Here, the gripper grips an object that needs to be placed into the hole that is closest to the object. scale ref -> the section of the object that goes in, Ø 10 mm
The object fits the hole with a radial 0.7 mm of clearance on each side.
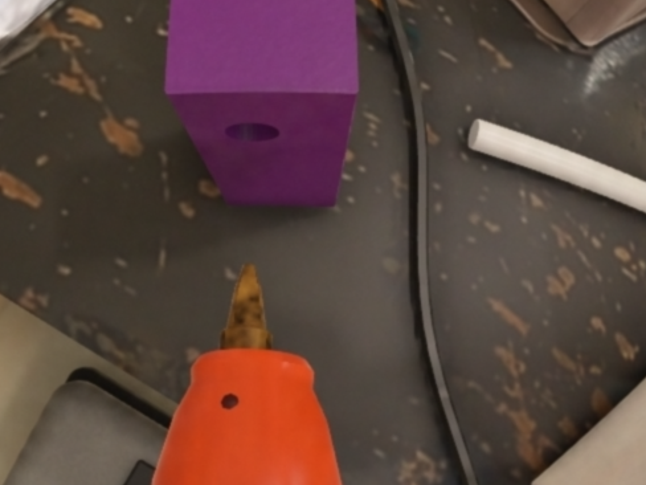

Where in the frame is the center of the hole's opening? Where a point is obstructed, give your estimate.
x=252, y=132
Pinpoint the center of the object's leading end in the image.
x=248, y=266
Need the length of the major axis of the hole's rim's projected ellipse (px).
55
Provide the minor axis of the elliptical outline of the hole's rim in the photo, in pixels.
18
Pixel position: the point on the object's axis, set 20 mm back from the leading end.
x=244, y=366
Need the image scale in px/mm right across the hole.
4.9
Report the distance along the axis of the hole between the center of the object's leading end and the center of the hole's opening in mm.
28 mm
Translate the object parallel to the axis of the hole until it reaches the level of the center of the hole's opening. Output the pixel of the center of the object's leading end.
x=252, y=128
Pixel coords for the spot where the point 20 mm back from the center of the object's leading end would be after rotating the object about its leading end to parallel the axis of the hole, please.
x=245, y=369
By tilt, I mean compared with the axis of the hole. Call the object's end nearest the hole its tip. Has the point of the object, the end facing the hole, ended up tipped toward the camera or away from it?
Away from it
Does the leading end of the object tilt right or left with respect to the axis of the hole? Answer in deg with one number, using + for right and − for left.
0
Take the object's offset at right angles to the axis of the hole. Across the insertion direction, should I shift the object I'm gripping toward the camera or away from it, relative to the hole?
I should shift it away from the camera.
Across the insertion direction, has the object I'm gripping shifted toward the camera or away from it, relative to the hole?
It has shifted toward the camera.
